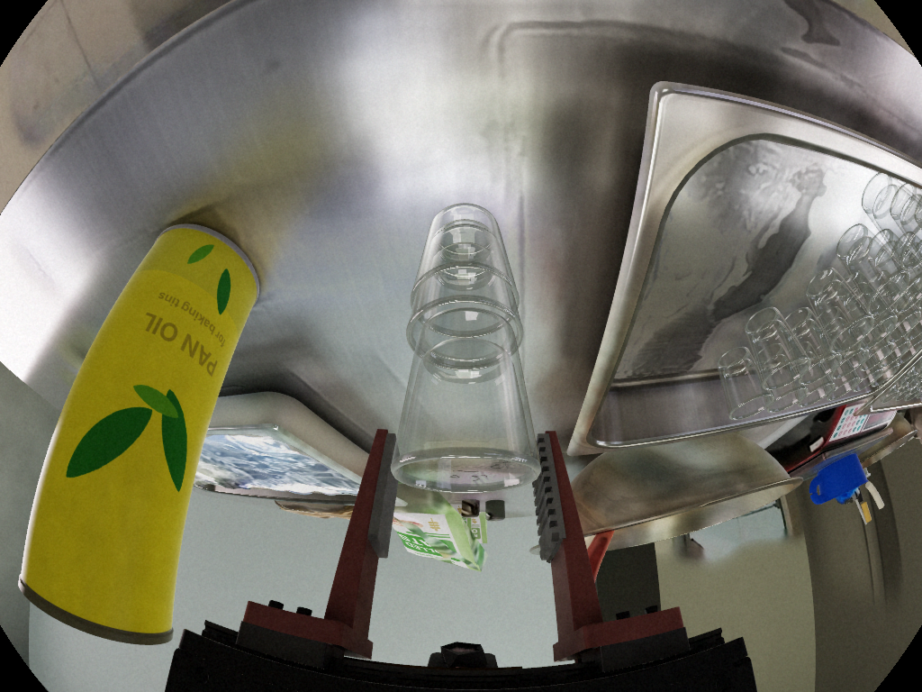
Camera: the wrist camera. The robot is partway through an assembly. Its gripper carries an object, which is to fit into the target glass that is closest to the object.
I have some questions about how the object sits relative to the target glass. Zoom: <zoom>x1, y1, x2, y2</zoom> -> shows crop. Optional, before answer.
<zoom>330, 220, 630, 520</zoom>
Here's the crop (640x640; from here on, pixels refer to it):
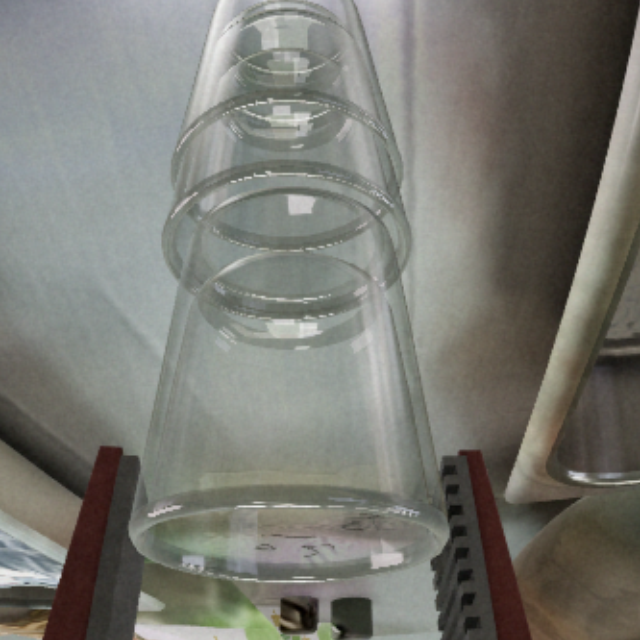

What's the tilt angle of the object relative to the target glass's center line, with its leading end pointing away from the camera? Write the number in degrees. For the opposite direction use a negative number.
-1

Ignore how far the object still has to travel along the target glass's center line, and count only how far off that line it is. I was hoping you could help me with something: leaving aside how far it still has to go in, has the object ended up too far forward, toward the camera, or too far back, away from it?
forward

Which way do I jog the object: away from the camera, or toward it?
away
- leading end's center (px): [290, 247]
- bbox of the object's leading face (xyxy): [189, 181, 391, 302]
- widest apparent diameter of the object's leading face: 201 px
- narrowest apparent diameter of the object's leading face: 121 px
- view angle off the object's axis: 54°
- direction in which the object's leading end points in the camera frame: [0.01, -0.82, 0.57]
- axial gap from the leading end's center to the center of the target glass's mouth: 3.1 mm
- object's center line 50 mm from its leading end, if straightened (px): [291, 490]
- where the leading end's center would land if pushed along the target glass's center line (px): [290, 235]
